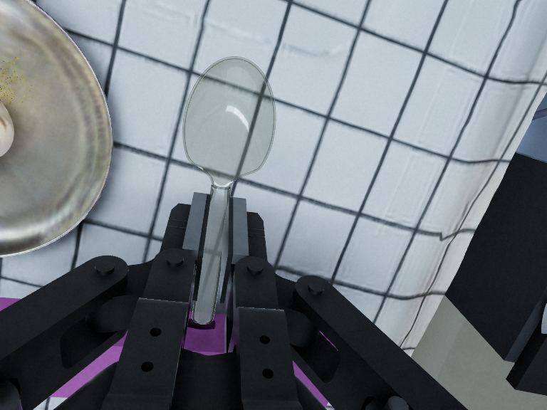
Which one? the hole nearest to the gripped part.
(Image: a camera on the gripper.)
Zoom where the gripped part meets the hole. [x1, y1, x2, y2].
[160, 260, 260, 360]
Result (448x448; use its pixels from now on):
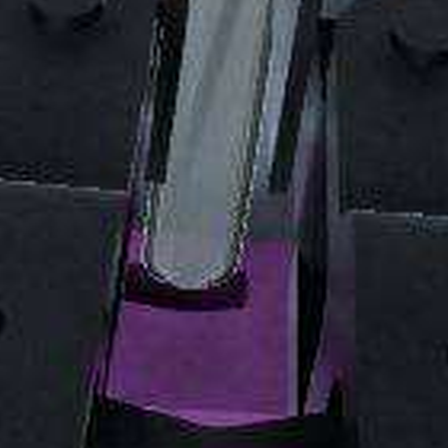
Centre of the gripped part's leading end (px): [187, 286]
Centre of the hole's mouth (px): [184, 288]
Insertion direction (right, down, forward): [-0.19, 0.79, 0.59]
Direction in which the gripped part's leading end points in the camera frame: [-0.18, 0.78, 0.60]
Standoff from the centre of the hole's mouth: 3.4 mm
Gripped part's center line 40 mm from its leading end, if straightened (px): [221, 37]
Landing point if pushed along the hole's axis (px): [184, 304]
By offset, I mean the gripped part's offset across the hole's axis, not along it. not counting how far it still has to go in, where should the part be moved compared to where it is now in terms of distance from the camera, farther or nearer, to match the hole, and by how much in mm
farther, 2.2 mm
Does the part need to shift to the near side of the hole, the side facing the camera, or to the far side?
far
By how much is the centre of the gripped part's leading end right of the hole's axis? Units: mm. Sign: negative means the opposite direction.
0.3
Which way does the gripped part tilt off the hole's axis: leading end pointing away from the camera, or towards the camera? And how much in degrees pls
Away, 1 degree
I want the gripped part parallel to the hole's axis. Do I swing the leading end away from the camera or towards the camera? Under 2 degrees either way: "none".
none
